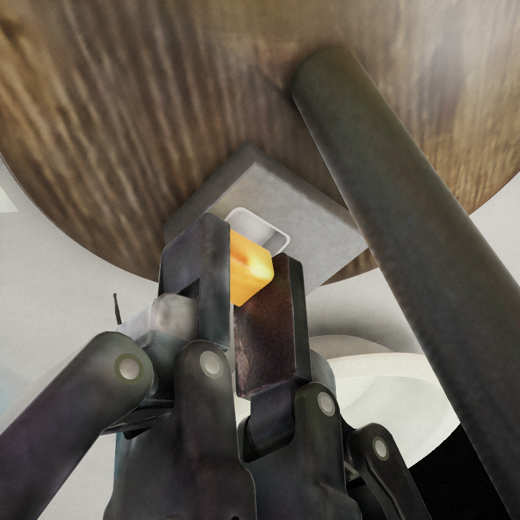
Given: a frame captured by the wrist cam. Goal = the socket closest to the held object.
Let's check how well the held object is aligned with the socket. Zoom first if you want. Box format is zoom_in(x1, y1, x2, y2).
zoom_in(70, 100, 300, 330)
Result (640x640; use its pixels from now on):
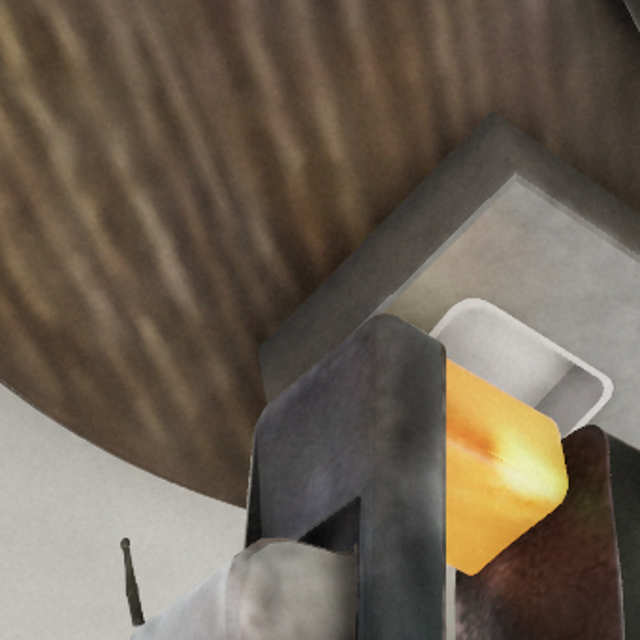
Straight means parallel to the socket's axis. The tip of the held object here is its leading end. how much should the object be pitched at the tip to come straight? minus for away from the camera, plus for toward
-2°
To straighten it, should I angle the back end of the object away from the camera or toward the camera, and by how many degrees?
Toward the camera, 2 degrees
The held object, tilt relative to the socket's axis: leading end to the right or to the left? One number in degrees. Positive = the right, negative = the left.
+3
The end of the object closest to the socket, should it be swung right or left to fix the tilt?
It should be swung left.
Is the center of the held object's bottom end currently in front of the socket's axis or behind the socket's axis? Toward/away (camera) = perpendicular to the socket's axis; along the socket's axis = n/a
in front
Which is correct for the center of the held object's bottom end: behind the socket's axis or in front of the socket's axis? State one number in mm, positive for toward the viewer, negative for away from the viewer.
+7
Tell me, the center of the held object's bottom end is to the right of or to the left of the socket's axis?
left
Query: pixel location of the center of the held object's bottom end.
x=445, y=420
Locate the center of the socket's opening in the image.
x=496, y=397
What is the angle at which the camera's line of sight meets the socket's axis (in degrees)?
47
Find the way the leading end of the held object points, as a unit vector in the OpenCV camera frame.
[-0.19, -0.75, 0.63]
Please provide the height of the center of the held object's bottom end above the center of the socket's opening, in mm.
7
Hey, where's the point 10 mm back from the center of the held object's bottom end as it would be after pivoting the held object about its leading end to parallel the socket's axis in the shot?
x=465, y=493
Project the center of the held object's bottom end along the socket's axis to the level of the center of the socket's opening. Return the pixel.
x=431, y=370
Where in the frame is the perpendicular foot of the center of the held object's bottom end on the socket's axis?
x=511, y=446
